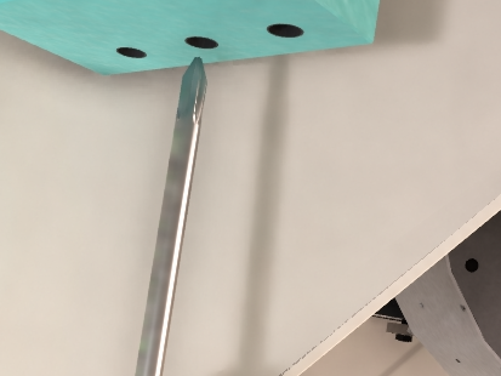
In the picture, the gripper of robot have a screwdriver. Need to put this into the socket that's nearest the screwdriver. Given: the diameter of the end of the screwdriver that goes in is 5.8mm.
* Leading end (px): (198, 57)
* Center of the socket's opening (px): (201, 42)
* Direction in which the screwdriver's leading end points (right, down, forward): [0.16, -0.98, 0.12]
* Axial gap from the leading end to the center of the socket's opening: 4 mm
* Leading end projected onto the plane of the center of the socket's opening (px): (201, 39)
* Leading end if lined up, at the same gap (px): (198, 60)
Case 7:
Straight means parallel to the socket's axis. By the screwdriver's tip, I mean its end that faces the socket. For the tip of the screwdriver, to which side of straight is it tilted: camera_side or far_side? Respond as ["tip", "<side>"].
["tip", "far_side"]
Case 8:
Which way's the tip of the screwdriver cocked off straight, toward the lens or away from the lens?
Away
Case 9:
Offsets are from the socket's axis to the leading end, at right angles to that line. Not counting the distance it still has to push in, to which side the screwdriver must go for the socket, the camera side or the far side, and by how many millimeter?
To the far side, 2 mm.
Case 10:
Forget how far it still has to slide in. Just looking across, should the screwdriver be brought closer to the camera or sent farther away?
farther away
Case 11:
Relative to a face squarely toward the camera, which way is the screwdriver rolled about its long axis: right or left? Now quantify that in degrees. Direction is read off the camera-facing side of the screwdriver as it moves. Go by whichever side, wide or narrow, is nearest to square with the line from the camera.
Left, 30 degrees
